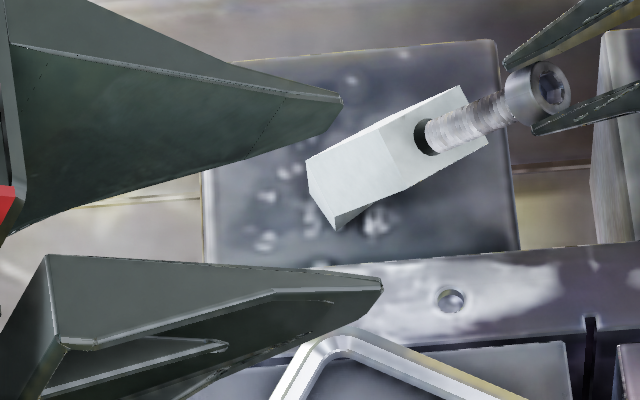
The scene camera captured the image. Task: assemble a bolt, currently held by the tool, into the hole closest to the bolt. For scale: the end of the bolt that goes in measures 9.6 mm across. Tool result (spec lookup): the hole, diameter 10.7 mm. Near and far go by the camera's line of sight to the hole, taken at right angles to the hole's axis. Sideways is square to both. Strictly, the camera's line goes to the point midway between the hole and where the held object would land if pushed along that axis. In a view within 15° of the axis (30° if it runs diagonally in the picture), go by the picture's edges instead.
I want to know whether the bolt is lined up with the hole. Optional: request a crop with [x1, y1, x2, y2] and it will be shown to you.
[380, 70, 520, 210]
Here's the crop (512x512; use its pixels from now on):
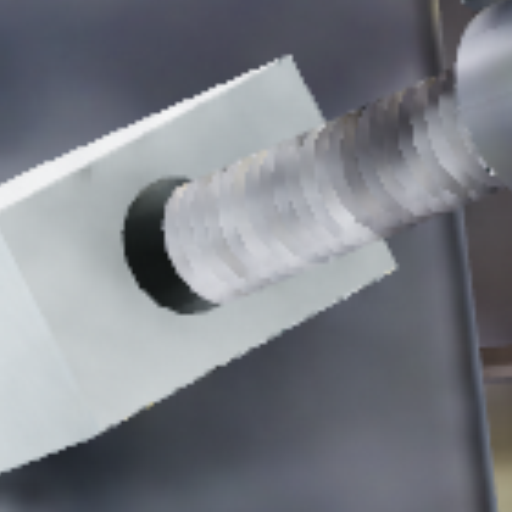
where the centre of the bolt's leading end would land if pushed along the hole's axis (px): [186, 252]
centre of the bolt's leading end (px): [202, 245]
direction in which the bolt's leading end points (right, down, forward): [-0.64, 0.27, 0.72]
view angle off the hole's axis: 33°
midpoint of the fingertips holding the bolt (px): [505, 107]
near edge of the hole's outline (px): [128, 268]
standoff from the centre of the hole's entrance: 2.4 mm
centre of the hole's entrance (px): [183, 245]
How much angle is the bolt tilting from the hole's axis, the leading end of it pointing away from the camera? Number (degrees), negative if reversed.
-14
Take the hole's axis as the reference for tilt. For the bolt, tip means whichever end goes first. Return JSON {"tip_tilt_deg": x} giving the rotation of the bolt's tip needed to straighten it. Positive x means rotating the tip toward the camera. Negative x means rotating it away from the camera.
{"tip_tilt_deg": -14}
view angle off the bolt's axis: 47°
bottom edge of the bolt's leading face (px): [227, 304]
